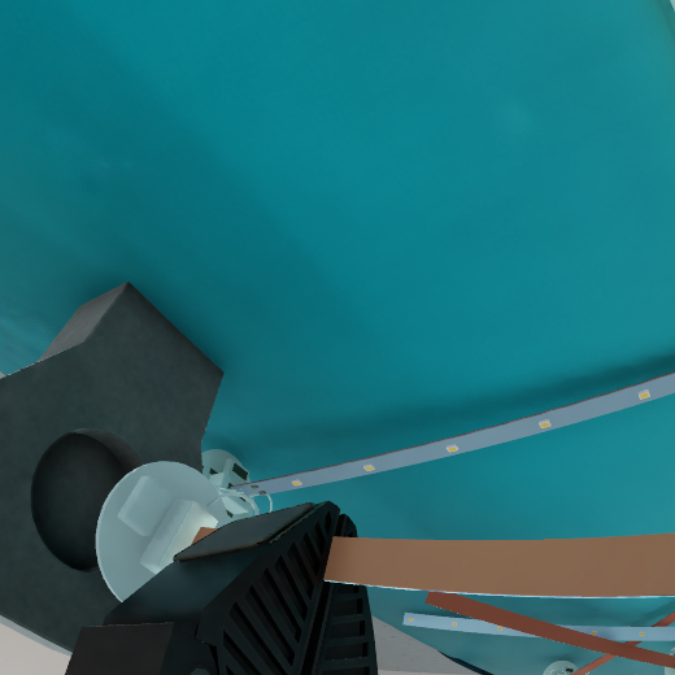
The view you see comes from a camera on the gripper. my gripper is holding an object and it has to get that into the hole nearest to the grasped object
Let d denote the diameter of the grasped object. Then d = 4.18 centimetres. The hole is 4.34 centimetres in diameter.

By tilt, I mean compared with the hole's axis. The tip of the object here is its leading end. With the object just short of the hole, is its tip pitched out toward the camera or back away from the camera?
Back away from the camera
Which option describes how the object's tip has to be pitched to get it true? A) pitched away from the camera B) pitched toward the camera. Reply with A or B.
B
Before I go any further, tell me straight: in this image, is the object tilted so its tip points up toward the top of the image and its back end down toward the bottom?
Yes
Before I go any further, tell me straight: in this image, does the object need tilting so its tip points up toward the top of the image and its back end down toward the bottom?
No
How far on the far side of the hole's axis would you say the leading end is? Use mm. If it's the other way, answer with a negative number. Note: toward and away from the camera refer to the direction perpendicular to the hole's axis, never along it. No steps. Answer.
3
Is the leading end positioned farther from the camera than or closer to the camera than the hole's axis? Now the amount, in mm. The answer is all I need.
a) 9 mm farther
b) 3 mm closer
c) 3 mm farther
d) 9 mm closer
c
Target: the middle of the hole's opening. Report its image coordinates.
(95, 500)
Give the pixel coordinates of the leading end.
(164, 539)
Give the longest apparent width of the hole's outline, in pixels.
145
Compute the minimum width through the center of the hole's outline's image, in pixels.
122
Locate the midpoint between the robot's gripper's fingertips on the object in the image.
(290, 528)
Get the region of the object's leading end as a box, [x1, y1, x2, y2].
[94, 461, 225, 616]
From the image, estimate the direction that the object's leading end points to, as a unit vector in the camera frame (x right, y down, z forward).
[-0.69, 0.21, 0.69]
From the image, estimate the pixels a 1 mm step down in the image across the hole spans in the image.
3.3
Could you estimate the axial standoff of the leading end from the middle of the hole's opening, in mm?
28
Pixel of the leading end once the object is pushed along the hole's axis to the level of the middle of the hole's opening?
(106, 538)
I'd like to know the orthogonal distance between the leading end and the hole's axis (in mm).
12
